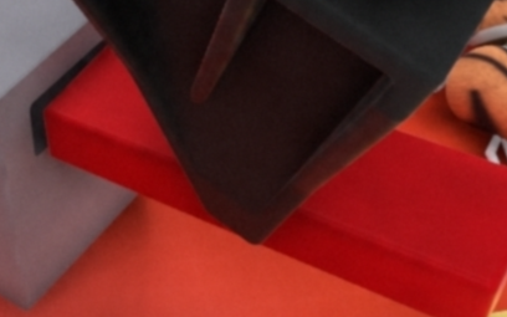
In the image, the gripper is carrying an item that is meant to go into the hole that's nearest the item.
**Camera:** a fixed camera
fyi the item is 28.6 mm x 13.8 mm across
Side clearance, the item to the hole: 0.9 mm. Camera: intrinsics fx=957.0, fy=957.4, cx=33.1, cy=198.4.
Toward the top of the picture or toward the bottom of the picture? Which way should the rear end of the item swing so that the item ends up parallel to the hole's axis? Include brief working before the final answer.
Leading end at (81, 94)
50 mm back along its center line: (298, 176)
If it were straight, that would be at (289, 193)
The difference has a component of 19.0 px toward the top of the picture
At about 5.27 px/mm, that's 19.0 / 5.27 = 3.6 mm
Its rear end leans asin(3.6 / 50) = 4° that way, so its leading end points toward the bottom of the picture
Answer: down
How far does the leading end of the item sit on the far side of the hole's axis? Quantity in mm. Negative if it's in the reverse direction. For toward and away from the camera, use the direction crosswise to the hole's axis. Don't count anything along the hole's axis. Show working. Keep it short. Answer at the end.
Leading end at (81, 94), hole at (75, 92)
Gap along the axis ≈ 1.8 mm
Pushed straight in, it lands at (75, 91)
Its miss has a component of 0.7 px nearer to the camera
Scale that way ≈ 2.2 px/mm
Offset = 0.7 / 2.2 = 0.3 mm
Answer: -0.3
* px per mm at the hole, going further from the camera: 2.2
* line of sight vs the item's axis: 62°
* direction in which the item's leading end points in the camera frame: [-0.80, -0.36, 0.47]
